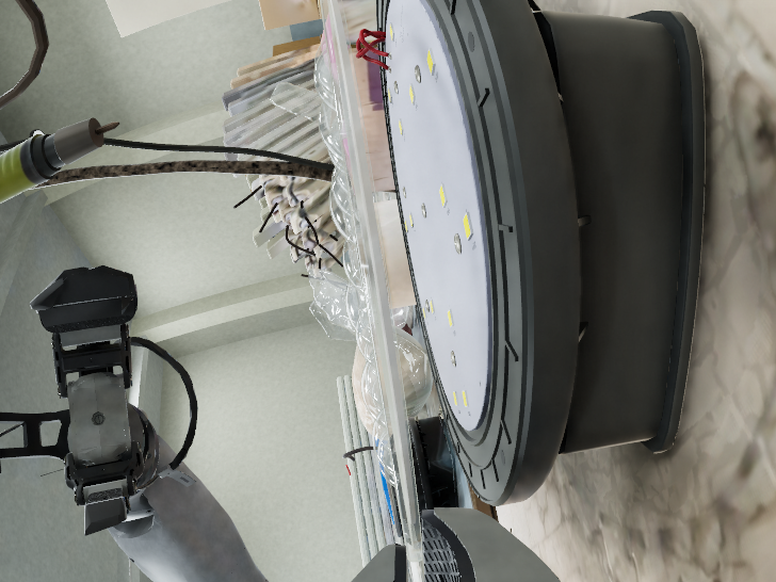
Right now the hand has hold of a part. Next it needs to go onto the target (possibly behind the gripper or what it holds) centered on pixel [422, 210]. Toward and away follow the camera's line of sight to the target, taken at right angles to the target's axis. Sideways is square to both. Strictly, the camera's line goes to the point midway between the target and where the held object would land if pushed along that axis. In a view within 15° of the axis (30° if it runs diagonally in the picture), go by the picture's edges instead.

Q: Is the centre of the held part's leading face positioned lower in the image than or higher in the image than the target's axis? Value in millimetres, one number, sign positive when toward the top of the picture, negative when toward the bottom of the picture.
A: -14.6
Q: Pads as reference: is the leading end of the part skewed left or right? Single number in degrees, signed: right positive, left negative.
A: 83
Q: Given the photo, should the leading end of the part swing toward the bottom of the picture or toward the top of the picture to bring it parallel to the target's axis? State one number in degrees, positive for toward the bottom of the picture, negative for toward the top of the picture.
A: -2
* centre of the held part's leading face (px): (373,261)
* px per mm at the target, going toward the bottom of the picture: 2.8
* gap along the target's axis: 19.5 mm
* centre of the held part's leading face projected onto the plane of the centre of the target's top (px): (430,251)
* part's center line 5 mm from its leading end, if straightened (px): (358,263)
